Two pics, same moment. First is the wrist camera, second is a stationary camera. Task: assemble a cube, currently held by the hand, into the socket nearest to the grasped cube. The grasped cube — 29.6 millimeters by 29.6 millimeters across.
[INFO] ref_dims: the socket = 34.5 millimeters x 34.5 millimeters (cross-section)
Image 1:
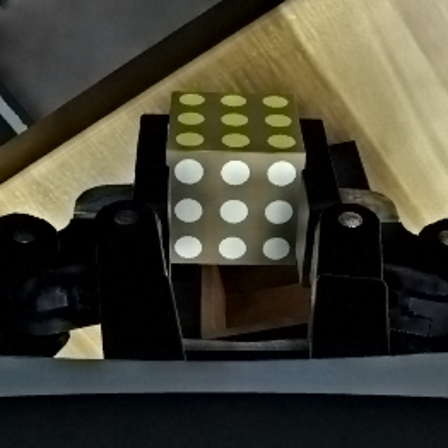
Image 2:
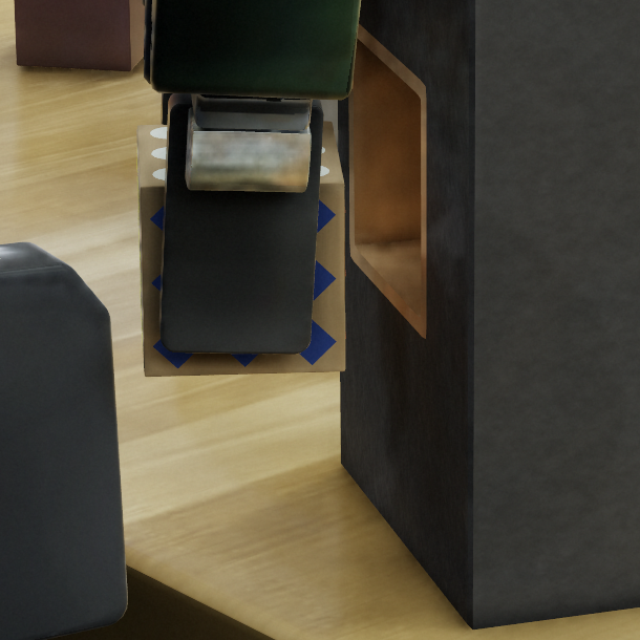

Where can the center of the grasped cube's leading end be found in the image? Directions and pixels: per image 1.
[230, 229]
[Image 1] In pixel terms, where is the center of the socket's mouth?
[282, 272]
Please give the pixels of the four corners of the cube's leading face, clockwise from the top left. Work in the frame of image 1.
[170, 195], [287, 197], [297, 266], [165, 264]
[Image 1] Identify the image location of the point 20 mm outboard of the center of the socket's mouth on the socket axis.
[268, 203]
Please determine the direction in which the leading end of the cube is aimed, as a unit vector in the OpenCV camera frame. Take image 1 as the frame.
[-0.06, 0.93, 0.37]
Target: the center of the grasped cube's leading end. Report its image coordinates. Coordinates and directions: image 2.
[340, 244]
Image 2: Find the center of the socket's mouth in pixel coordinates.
[386, 174]
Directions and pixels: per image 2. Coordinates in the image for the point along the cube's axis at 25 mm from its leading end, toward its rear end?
[170, 248]
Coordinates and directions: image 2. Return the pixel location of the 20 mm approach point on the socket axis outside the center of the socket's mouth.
[258, 187]
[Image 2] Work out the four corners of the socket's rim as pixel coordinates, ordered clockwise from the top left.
[353, 34], [421, 97], [421, 319], [354, 246]
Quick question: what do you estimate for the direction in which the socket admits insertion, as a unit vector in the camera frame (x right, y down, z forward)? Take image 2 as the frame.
[0.95, -0.11, 0.30]
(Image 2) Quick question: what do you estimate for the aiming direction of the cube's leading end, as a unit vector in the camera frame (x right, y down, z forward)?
[0.99, -0.03, 0.10]
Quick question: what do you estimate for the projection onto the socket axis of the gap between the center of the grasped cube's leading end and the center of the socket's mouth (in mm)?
10.5 mm
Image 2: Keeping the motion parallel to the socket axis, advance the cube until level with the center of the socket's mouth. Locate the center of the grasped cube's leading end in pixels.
[407, 237]
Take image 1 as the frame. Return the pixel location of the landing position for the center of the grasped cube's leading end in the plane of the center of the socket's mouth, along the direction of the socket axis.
[238, 263]
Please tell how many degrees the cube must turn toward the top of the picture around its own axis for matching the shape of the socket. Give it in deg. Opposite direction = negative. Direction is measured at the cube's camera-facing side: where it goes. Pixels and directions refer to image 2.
0
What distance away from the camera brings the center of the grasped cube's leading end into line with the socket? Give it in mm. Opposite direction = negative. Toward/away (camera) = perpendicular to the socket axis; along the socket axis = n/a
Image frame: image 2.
7.7
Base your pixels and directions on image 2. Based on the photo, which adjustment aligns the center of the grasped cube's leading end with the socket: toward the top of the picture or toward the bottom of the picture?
up
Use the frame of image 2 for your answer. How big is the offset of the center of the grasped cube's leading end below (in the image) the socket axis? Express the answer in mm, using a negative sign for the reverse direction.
9.7
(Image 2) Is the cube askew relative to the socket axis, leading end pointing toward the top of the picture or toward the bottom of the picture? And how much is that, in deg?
down, 4°
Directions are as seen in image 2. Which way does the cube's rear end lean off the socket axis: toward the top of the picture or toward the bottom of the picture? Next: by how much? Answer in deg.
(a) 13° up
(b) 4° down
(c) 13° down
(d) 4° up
d
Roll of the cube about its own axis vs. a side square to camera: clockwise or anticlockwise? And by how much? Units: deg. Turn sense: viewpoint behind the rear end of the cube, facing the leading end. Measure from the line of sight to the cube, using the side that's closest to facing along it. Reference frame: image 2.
clockwise, 19°
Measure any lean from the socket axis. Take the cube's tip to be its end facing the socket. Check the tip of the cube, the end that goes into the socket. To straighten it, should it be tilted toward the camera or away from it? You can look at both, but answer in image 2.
Away from it
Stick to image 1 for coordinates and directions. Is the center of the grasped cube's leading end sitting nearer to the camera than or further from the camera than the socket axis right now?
further
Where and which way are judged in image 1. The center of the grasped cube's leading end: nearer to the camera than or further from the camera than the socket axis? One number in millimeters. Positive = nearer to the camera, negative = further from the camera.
-7.4
